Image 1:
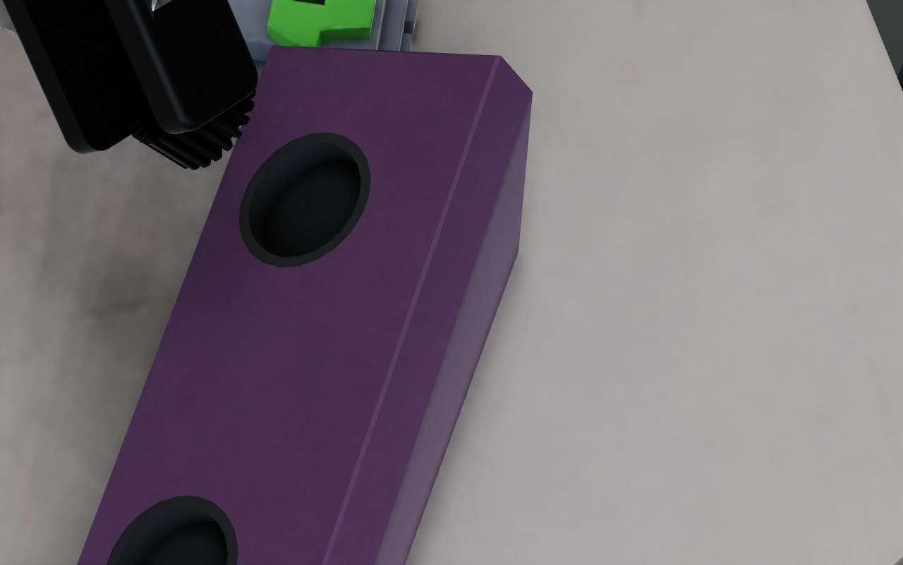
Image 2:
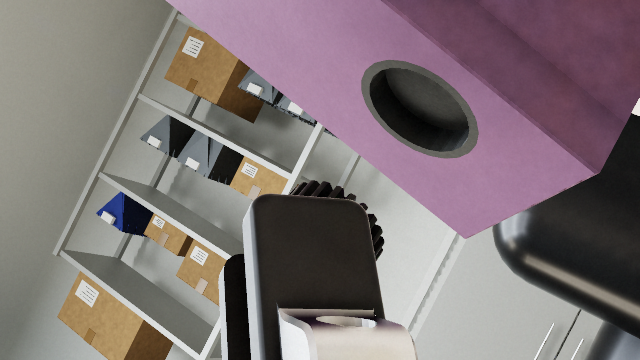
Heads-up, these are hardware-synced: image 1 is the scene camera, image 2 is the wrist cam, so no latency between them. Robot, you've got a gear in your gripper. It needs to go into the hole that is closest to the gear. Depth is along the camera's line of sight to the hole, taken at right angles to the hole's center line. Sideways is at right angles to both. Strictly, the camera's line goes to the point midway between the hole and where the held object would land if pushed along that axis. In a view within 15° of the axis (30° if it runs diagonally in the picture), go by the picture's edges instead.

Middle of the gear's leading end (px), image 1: [214, 117]
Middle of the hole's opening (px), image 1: [304, 199]
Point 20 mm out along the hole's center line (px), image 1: [250, 149]
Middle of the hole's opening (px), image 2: [417, 111]
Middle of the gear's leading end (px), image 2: [336, 222]
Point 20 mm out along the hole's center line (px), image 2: [370, 177]
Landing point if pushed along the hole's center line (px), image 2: [416, 111]
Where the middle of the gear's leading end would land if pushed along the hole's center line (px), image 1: [304, 200]
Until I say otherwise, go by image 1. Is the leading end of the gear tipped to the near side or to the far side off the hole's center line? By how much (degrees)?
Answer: 10 deg to the near side
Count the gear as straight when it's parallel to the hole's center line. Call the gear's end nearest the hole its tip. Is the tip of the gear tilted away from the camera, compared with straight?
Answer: No
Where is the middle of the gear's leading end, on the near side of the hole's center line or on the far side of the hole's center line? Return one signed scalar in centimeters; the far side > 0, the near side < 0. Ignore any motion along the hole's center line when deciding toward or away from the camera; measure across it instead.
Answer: 0.0
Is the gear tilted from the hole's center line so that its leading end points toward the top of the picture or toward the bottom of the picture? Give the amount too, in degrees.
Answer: 8 deg up
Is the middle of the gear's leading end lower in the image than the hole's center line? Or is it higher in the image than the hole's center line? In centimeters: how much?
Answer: 0.0 cm
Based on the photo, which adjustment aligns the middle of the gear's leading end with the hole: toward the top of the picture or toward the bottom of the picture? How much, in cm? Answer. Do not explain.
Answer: 0.0 cm
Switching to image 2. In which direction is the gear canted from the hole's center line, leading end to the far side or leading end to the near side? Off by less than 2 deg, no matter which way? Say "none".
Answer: Far side
